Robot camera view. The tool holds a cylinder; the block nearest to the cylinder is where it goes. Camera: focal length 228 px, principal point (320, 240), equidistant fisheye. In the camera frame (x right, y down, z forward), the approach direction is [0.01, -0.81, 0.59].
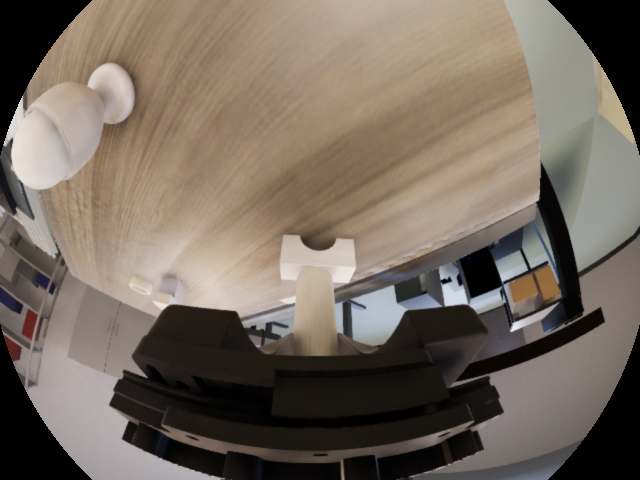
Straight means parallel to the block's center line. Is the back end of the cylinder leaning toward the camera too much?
Yes

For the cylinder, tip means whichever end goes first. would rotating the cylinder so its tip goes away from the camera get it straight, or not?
no

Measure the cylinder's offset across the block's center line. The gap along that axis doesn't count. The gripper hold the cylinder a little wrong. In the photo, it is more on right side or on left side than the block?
Left side

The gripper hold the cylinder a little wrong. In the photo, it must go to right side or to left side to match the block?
Right side

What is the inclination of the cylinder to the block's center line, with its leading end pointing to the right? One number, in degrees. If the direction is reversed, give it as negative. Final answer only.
-1

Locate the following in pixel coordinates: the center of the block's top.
(316, 274)

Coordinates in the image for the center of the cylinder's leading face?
(314, 279)

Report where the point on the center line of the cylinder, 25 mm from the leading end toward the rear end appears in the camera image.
(314, 304)

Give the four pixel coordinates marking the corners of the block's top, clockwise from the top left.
(279, 263), (356, 267), (348, 283), (280, 279)

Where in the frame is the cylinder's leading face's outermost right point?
(332, 279)

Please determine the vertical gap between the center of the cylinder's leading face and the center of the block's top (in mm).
5.2

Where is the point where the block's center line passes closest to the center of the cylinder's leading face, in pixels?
(316, 279)

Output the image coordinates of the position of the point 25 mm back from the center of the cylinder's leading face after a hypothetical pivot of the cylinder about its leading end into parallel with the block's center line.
(314, 308)
